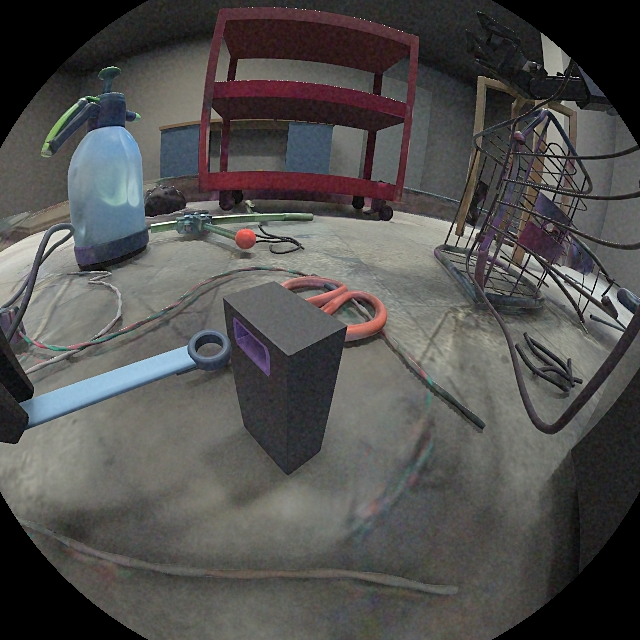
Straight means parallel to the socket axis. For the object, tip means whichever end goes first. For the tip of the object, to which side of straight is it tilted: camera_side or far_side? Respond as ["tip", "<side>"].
["tip", "camera_side"]
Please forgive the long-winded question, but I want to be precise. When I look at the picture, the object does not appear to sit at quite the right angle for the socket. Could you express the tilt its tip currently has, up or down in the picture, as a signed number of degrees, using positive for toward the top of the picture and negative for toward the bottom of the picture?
-4°
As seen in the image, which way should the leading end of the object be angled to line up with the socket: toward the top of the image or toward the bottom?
top
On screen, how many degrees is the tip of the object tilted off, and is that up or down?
4°, down
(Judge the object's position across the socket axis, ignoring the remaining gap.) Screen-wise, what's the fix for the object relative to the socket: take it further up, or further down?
Take it further down on the screen.
